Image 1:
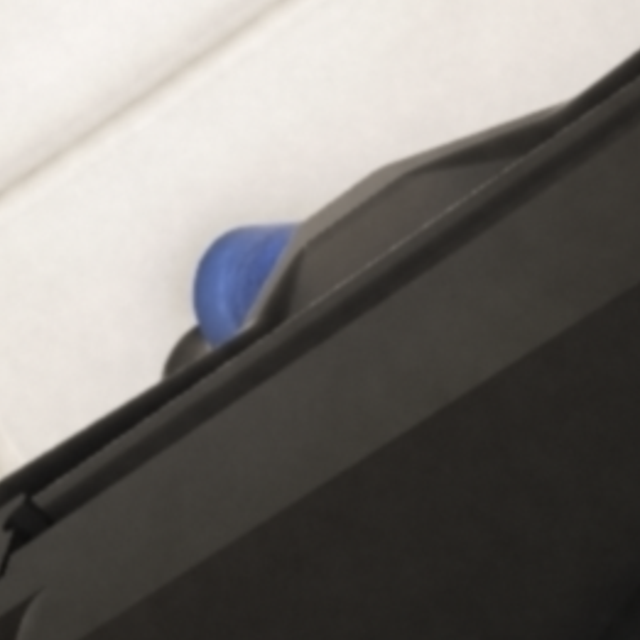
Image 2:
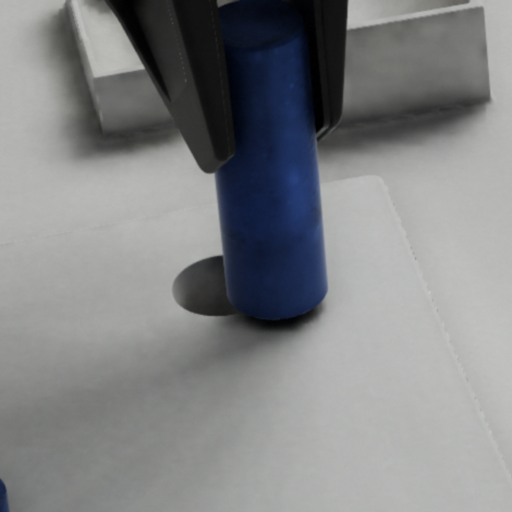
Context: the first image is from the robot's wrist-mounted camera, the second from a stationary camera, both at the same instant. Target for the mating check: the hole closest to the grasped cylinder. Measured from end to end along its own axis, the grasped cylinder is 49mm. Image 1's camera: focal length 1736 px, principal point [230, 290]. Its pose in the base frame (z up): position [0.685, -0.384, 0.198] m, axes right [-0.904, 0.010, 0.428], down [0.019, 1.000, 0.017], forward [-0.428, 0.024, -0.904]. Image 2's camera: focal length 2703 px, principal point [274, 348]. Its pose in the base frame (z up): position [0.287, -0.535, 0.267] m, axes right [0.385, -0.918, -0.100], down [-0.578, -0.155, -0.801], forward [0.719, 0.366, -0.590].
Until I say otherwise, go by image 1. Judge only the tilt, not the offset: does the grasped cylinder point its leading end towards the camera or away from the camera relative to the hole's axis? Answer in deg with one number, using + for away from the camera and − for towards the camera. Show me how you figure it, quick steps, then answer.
Leading end at [251, 296]
10 mm back along its center line: [292, 295]
If it were straight, that would be at [292, 298]
The difference has a component of 0.5 px towards the camera
At about 8.25 px/mm, that's 0.5 / 8.25 = 0.1 mm
Its back end leans asin(0.1 / 10) = 1° that way, so its leading end points away from the camera
=> 1

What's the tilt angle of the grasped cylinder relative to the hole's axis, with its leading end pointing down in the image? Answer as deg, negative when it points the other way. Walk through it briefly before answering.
Leading end at [251, 296]
10 mm back along its center line: [292, 295]
If it were straight, that would be at [292, 298]
The difference has a component of 2.1 px up in the image
At about 9.24 px/mm, that's 2.1 / 9.24 = 0.2 mm
Its back end leans asin(0.2 / 10) = 1° that way, so its leading end points down in the image
=> 1

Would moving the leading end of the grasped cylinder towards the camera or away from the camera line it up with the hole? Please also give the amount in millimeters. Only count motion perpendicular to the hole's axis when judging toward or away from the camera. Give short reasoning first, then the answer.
Image 1: leading end at [251, 296], hole at [228, 389]
Image 2: leading end at [277, 292], hole at [223, 284]
Let g be the gap along the axis, d the offset away from image 1's camera, and s the offset downward in image 1
s ≈ -10.8 mm
In image 1 it looks 0.9 mm out along the axis: 0.43 g + 0.9 d + 0.06 s = 0.9
In image 2 it looks -2.4 mm out along the axis: 0.82 g - 0.47 d + 0.33 s = -2.4
Solving: g = 1.9 mm, d = 0.8 mm
=> towards, 0.8 mm

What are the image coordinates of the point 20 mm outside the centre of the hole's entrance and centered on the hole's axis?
[311, 402]

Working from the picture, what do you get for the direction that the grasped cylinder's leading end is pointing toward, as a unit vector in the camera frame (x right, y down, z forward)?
[-0.42, 0.01, 0.91]

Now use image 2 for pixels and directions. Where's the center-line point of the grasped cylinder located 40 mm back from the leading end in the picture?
[257, 74]

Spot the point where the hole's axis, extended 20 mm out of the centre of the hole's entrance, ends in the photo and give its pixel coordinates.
[209, 179]

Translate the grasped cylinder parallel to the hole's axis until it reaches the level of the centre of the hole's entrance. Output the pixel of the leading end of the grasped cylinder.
[278, 301]

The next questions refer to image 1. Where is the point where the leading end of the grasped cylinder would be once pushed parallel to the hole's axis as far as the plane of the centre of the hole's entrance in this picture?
[244, 295]
